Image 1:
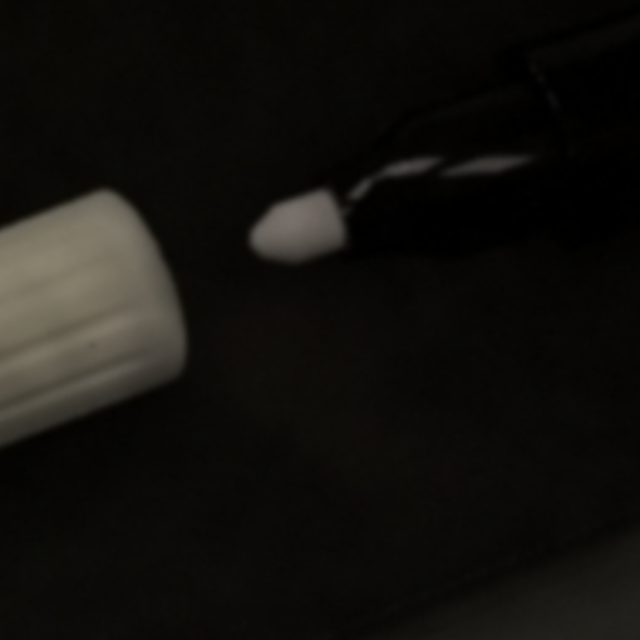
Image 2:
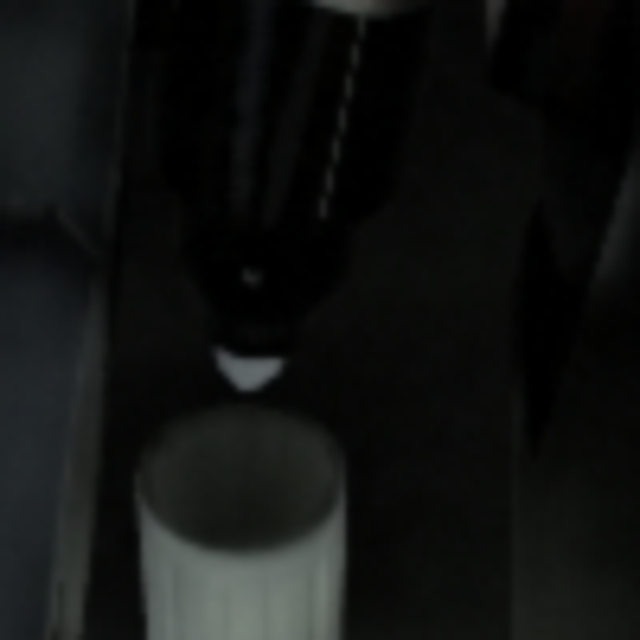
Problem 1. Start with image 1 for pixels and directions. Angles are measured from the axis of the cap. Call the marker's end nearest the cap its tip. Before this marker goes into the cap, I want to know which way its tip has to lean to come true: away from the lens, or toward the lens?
Toward the lens

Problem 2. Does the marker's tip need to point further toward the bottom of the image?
Yes

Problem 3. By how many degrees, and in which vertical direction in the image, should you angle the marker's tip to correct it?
3° down

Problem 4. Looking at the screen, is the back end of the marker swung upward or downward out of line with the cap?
downward
